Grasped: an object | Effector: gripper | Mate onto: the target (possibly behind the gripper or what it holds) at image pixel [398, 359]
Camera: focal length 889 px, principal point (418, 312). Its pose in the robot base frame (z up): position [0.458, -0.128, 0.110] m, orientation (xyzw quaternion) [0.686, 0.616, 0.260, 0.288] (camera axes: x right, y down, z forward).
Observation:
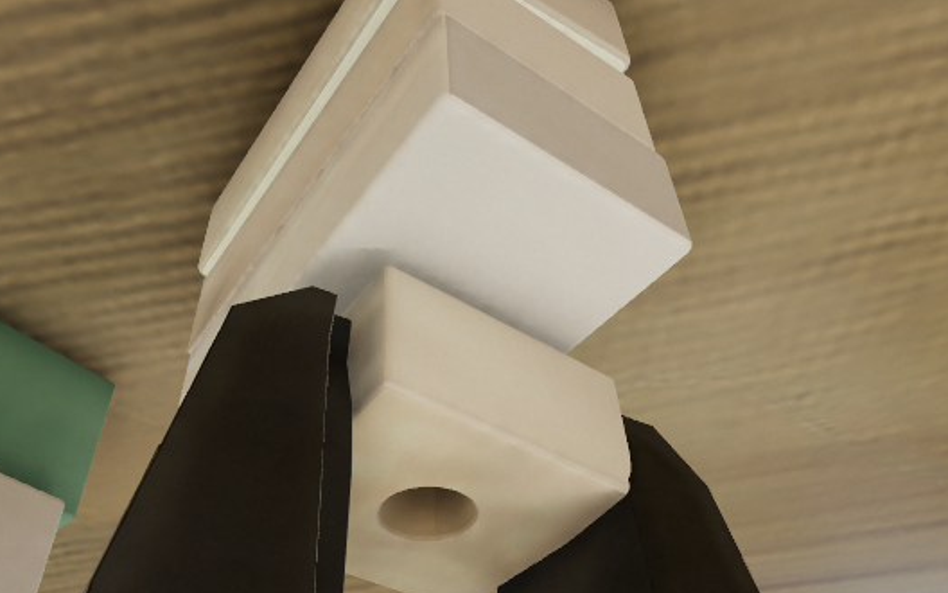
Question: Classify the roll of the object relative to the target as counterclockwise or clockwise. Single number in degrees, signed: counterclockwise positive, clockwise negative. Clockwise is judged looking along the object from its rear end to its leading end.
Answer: -1
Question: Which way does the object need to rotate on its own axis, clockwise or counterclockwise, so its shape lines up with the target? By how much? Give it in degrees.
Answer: Counterclockwise, 1°
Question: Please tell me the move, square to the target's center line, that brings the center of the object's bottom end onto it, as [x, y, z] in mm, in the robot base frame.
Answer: [-4.1, -2.6, 0.0]
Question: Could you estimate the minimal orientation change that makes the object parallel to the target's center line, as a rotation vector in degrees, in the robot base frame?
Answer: [0, 0, 0]
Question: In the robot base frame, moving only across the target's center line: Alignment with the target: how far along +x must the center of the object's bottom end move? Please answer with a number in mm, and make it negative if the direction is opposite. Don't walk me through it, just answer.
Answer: -4
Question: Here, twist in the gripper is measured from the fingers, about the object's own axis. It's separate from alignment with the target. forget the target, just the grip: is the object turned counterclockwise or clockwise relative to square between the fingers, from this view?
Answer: clockwise
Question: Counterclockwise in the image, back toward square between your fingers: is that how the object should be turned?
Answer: Yes
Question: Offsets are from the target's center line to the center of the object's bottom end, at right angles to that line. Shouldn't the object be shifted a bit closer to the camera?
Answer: Yes
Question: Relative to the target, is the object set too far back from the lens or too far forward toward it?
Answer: Too far back from the lens, 4 mm.
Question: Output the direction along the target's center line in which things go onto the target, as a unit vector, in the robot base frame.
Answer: [0.00, 0.00, -1.00]
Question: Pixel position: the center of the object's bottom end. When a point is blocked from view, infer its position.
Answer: (425, 397)
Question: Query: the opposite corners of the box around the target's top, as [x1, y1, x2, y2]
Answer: [160, 92, 701, 520]
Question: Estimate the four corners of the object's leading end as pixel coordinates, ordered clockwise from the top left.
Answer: (387, 259), (616, 377), (455, 499), (243, 417)
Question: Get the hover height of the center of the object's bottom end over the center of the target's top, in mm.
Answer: 2 mm
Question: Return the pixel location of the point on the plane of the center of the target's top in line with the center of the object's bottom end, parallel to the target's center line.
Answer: (425, 381)
